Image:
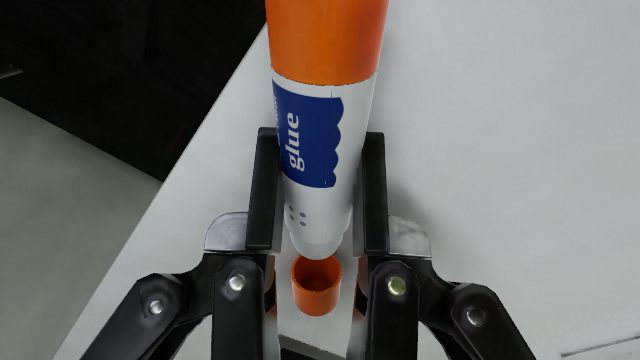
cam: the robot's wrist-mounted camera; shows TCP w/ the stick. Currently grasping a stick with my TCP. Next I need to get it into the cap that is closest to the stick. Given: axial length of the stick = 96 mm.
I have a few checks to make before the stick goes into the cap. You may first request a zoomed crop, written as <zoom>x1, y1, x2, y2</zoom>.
<zoom>160, 40, 480, 360</zoom>
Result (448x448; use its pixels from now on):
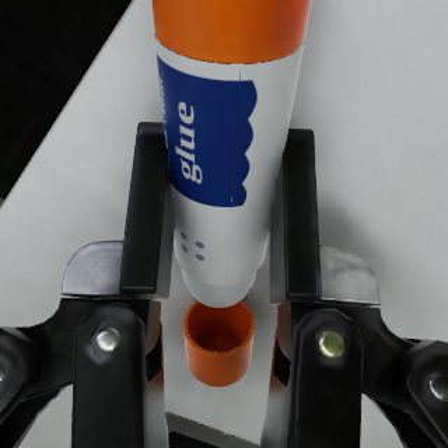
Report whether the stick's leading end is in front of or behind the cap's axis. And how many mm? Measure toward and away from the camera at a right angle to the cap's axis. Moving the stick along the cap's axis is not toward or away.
2.8 mm in front
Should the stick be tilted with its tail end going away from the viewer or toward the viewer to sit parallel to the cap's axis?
away
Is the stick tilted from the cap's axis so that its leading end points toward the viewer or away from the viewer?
away
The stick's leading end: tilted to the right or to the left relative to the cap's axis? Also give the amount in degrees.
1° left
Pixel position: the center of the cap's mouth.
[219, 322]
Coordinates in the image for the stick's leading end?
[218, 278]
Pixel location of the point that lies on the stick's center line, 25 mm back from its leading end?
[221, 228]
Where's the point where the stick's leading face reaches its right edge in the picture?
[250, 279]
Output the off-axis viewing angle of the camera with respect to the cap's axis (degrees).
34
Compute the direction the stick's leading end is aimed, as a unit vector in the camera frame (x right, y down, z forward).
[-0.04, 0.72, 0.69]
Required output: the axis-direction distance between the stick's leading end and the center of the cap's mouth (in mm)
28.4
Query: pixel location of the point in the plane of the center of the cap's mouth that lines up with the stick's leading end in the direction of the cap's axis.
[218, 328]
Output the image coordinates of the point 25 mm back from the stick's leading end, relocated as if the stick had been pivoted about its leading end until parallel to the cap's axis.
[219, 221]
